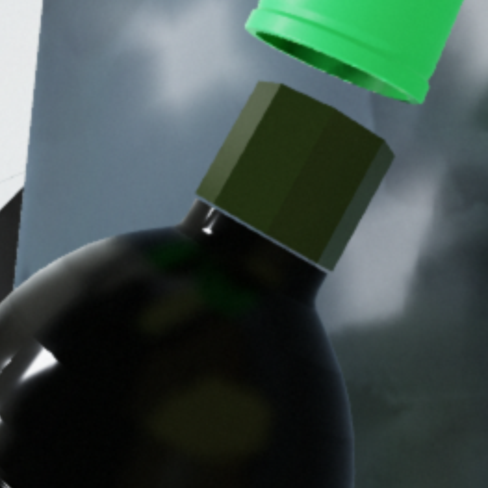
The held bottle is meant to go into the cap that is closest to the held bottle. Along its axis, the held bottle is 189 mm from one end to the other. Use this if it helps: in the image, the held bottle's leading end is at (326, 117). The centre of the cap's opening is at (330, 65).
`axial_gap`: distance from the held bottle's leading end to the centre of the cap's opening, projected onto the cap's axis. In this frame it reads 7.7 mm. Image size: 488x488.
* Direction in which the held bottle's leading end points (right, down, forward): [0.50, -0.86, 0.11]
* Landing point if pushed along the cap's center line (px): (345, 74)

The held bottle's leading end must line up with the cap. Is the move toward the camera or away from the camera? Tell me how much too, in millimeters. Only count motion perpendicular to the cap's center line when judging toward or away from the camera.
Can't tell exactly from this view: probably between 12.0 mm toward and 1.0 mm away. A closer look or another angle would help.

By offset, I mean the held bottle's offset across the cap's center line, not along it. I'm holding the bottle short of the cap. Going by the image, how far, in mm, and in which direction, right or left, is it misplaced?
2.8 mm, right
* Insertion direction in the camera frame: [0.42, -0.91, 0.02]

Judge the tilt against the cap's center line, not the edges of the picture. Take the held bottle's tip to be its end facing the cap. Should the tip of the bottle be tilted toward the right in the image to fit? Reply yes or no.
no

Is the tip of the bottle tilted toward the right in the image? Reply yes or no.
yes

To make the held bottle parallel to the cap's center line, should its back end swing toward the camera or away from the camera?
Away
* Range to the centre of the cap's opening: 14.4 cm
